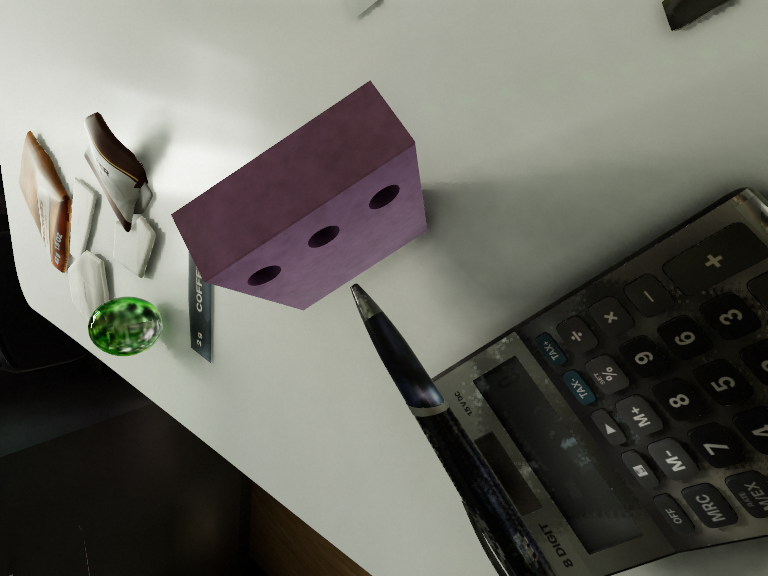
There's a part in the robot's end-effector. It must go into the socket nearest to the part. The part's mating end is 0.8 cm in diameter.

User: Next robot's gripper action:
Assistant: Move the part 4.7 mm toward the camera. Then slide it straight in.
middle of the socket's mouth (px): [324, 236]
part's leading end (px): [353, 285]
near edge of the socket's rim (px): [319, 230]
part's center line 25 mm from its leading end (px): [389, 342]
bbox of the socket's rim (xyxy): [307, 225, 339, 247]
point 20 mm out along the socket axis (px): [350, 280]
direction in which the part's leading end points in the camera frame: [-0.52, -0.82, 0.25]
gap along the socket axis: 21.1 mm
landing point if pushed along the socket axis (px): [326, 241]
